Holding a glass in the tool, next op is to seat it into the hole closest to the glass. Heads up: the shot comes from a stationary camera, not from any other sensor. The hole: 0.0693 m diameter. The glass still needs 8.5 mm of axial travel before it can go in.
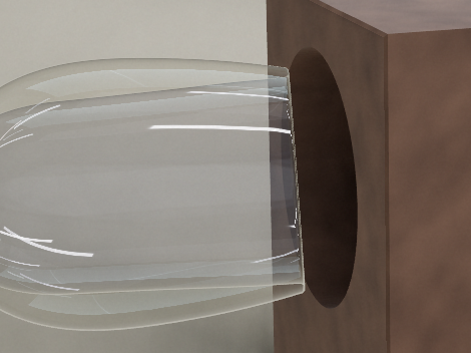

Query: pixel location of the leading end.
(297, 179)
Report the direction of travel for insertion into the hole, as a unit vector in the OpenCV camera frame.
[0.96, -0.08, 0.28]
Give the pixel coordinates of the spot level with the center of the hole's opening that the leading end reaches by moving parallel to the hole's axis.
(328, 176)
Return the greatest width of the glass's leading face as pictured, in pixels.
227 px
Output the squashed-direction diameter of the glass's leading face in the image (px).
2 px
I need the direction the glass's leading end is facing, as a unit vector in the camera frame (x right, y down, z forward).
[1.00, -0.08, 0.02]
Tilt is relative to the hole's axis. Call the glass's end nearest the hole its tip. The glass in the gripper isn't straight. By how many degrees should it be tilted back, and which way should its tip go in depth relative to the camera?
15°, tip away from the camera
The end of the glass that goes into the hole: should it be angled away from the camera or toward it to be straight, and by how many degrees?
Away from the camera, 15°
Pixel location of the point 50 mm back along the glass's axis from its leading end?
(103, 195)
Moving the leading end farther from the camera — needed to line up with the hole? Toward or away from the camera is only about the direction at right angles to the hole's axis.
Yes
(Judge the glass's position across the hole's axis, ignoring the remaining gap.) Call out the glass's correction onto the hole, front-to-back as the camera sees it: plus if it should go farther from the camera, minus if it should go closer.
+11.4 mm
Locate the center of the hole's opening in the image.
(316, 177)
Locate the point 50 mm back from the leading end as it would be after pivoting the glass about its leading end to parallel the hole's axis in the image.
(105, 197)
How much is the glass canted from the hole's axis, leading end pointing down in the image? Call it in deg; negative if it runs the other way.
1
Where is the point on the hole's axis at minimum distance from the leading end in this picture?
(285, 180)
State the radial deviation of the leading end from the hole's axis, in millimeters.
11.4 mm
